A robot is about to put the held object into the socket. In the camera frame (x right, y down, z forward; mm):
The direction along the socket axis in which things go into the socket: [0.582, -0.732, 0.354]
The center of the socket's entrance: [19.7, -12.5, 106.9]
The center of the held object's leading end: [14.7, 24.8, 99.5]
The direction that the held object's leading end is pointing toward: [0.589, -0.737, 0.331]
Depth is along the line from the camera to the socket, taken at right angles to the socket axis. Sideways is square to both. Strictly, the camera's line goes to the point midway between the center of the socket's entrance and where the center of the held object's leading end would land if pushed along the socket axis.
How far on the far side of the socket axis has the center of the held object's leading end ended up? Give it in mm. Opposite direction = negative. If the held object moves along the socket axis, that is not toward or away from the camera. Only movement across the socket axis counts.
8
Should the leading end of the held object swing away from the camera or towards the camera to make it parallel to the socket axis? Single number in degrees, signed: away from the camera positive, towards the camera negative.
1
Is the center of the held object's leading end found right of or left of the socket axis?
right
